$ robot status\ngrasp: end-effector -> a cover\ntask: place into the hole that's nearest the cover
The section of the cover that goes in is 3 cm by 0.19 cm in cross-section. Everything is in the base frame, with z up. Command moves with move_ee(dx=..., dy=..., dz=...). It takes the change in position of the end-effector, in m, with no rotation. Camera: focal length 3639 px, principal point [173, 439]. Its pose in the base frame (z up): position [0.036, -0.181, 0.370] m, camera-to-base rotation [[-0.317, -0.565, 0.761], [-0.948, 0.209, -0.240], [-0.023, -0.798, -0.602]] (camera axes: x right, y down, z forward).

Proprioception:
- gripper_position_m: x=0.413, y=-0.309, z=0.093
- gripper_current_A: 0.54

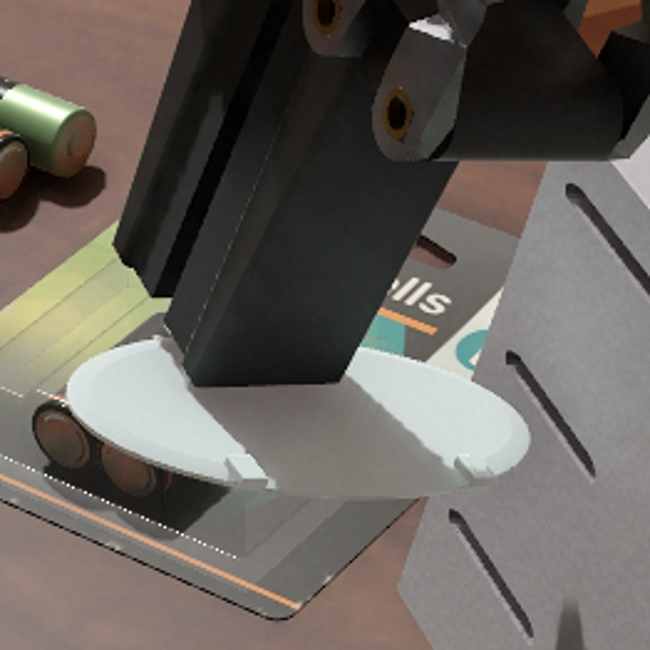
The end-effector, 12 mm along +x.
move_ee(dx=0.012, dy=0.000, dz=0.000)

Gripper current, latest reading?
0.54 A

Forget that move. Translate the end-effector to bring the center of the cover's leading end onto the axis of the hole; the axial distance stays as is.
move_ee(dx=0.002, dy=0.000, dz=-0.001)
